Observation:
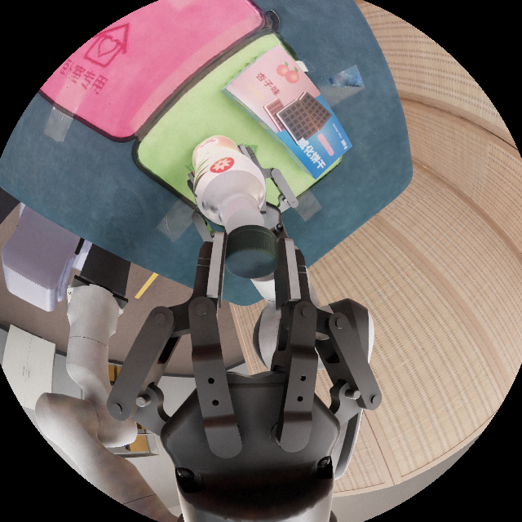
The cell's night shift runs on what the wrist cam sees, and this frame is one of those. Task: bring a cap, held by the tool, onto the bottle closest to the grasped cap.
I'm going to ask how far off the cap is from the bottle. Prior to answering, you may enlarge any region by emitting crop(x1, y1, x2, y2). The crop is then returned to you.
crop(200, 190, 300, 290)
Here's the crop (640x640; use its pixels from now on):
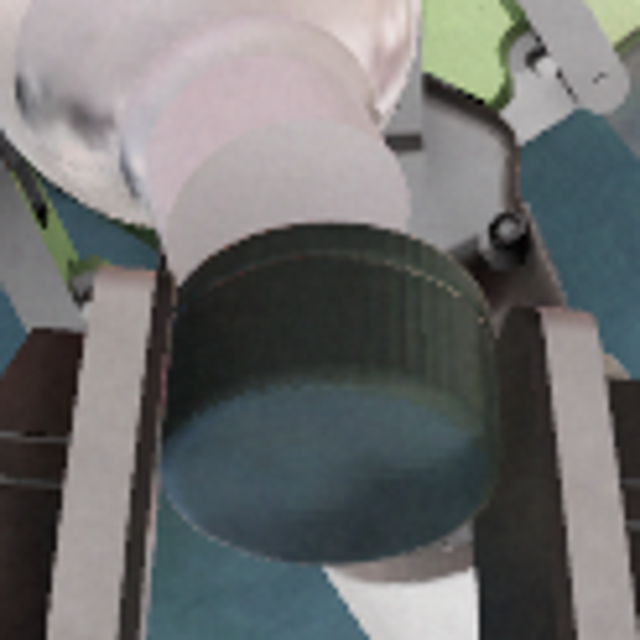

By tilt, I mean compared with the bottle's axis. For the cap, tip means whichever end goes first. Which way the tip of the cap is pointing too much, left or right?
It points too much to the right.

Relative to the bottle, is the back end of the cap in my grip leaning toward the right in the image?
No

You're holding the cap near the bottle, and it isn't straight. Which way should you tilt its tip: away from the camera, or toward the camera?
away
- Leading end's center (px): [328, 335]
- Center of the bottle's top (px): [289, 229]
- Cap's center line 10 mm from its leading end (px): [329, 418]
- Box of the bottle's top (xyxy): [165, 121, 408, 326]
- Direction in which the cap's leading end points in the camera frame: [-0.04, -0.82, 0.57]
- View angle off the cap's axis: 49.5 deg
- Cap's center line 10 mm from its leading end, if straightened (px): [357, 405]
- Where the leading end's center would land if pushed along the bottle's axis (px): [286, 232]
